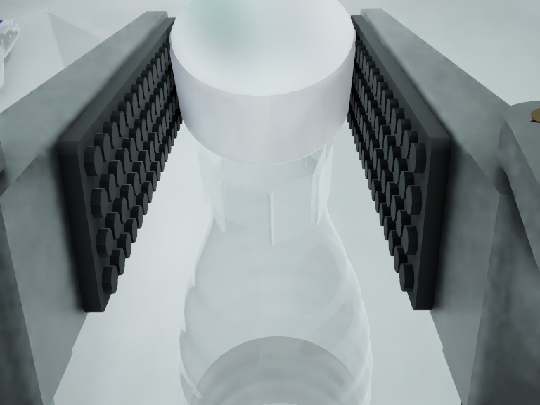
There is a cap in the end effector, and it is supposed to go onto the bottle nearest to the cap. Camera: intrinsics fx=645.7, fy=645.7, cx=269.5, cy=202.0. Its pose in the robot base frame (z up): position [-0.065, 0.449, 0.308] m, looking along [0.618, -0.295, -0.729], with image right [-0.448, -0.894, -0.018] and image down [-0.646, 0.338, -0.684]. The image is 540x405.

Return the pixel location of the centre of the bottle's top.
[265, 146]

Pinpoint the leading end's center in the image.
[264, 105]

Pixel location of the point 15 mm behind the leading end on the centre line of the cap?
[262, 46]

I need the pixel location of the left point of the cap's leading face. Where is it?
[182, 107]

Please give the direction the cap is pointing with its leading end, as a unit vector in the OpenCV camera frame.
[0.01, 0.59, 0.81]

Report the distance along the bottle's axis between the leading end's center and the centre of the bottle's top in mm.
8.6 mm

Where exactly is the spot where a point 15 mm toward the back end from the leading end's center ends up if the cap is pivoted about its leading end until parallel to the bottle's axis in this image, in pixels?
[262, 40]

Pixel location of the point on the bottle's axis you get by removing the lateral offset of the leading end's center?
[264, 113]

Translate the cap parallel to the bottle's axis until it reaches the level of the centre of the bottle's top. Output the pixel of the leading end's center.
[265, 137]

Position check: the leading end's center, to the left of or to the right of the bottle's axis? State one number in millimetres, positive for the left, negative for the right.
-0.2

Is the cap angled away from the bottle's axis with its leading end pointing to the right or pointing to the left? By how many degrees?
0 degrees

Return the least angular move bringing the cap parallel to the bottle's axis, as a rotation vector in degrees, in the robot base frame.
[3, 6, 0]

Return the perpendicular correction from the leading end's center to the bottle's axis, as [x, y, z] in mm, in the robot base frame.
[-2.4, 1.3, 0.0]

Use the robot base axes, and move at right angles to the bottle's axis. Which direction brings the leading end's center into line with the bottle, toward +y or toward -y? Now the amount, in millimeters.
+y, 1.3 mm

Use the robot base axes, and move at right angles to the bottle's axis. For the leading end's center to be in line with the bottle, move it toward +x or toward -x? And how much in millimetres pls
-x, 2.4 mm

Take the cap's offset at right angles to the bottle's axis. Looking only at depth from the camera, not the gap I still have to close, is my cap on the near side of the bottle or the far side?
It's on the far side.

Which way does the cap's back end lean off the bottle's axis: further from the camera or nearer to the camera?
nearer

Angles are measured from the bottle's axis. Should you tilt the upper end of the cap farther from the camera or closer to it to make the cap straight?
farther
